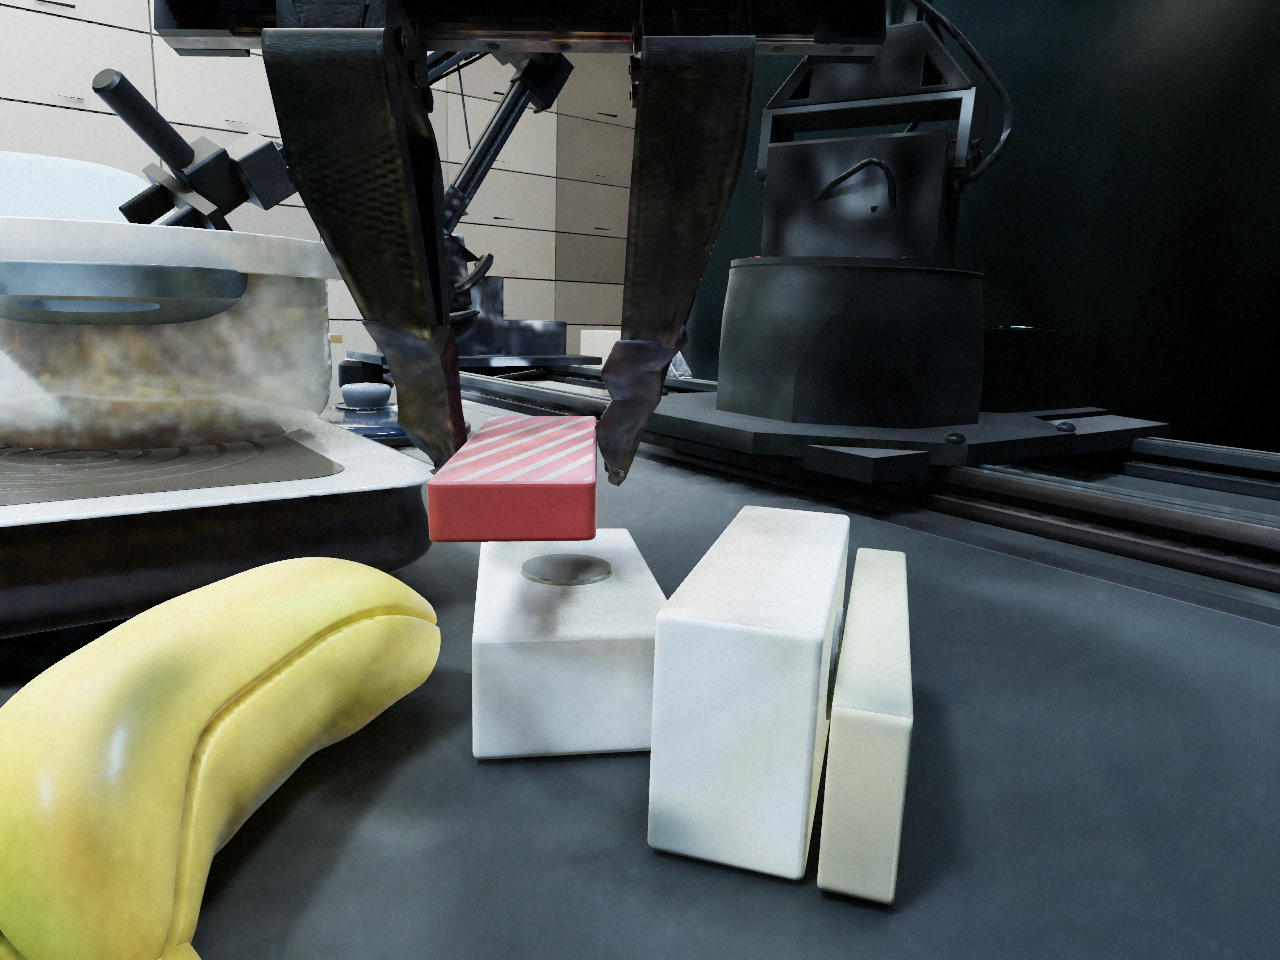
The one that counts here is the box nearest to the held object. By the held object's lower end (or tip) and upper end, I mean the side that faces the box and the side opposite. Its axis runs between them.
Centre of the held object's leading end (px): [531, 488]
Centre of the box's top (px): [567, 566]
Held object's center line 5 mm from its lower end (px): [531, 463]
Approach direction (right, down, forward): [-0.03, 0.98, 0.20]
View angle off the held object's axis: 78°
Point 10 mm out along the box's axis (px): [568, 519]
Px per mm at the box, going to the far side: 1.5
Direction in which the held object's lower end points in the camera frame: [0.00, 0.98, 0.20]
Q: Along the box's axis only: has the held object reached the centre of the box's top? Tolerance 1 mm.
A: No
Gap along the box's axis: 17.7 mm
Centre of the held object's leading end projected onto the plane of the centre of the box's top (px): [531, 576]
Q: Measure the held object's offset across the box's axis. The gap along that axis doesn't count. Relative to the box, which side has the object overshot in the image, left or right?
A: Left
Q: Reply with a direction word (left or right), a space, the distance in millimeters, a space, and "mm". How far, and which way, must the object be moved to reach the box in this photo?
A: right 7.2 mm
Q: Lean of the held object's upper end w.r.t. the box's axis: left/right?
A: Left
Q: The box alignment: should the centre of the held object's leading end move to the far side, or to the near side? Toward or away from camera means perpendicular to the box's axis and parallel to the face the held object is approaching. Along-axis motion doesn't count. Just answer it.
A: Far side
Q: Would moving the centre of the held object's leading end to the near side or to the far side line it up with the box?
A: Far side
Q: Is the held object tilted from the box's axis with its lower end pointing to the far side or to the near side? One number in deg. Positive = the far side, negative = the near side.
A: 0
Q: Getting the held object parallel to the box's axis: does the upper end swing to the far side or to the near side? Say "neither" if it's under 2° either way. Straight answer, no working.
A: neither
